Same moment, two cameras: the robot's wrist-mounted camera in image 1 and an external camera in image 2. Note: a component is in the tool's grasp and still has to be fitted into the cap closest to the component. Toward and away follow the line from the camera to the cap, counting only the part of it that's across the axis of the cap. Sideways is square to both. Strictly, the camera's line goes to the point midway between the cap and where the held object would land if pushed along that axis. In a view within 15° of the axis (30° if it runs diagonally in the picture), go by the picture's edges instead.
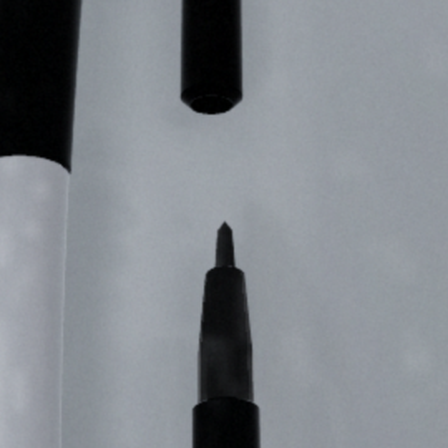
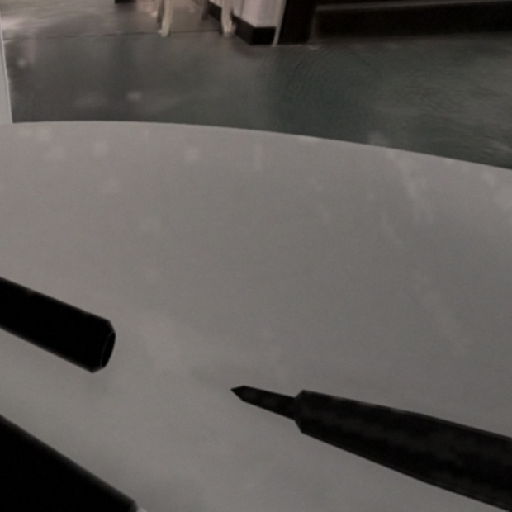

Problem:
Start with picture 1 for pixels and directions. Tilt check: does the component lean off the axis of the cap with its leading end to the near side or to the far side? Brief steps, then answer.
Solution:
If it were straight, the component would be seen about 71° from end-on
It's seen about 57° from end-on
Its back end leans 71 - 57 = 14° to the near side, so its leading end points to the far side
=> far side
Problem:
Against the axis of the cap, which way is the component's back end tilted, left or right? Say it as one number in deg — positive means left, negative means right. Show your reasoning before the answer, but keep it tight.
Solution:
Leading end at [224, 220]
30 mm back along its center line: [225, 398]
If it were straight, that would be at [226, 410]
The difference has a component of 0.5 px left
At about 6.86 px/mm, that's 0.5 / 6.86 = 0.1 mm
Its back end leans asin(0.1 / 30) = 0° that way
=> 0
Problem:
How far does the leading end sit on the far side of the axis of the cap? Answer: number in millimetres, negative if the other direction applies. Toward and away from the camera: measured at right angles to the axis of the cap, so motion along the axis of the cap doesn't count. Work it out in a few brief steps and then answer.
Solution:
Picture 1: leading end at [224, 220], cap at [211, 105]
Picture 2: leading end at [229, 389], cap at [108, 349]
Let g be the gap along the axis, d the offset away from picture 1's camera, and s the offset to the right in picture 1
s ≈ 2.0 mm
In picture 1 it looks 18.3 mm out along the axis: 0.89 g + 0.45 d = 18.3
In picture 2 it looks -2.1 mm across the axis (down is positive): 0.49 d - 0.87 s = -2.1
Solving: g = 20.9 mm, d = -0.7 mm
=> -0.7
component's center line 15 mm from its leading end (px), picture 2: [344, 423]
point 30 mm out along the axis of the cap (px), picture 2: [292, 431]
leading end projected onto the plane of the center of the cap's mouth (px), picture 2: [112, 339]
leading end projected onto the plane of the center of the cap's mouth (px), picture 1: [224, 103]
